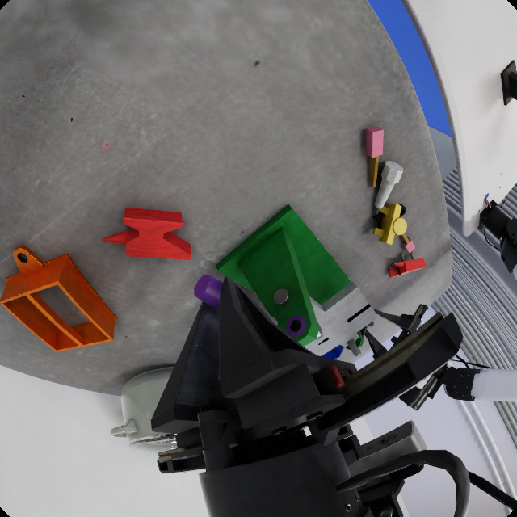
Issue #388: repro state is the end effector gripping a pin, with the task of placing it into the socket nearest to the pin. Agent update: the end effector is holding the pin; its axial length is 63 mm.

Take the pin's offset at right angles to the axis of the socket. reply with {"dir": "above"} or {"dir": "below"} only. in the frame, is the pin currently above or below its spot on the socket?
{"dir": "below"}
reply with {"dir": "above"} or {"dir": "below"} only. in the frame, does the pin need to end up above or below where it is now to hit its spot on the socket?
{"dir": "above"}
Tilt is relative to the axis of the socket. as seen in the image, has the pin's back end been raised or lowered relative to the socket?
it's been raised.
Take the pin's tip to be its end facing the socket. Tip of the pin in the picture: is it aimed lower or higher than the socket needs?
lower
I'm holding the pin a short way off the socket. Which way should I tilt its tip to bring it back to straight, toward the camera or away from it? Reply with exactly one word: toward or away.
away
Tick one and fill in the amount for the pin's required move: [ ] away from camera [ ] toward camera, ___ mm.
Away from camera, 2.7 mm
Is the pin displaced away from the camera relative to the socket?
No
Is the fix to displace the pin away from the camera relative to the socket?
Yes
